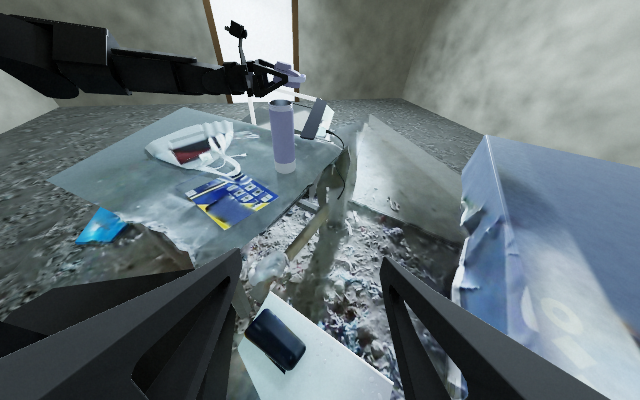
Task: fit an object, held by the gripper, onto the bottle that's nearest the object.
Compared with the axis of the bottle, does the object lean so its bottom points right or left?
Left

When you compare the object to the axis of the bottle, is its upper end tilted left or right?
Right

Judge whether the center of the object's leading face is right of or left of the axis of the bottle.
Right
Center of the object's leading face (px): (286, 84)
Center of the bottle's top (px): (280, 102)
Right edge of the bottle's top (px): (292, 102)
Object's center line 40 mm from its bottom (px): (288, 66)
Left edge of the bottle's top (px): (268, 102)
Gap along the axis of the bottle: 41 mm
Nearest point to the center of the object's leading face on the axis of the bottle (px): (279, 84)
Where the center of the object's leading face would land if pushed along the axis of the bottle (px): (287, 101)
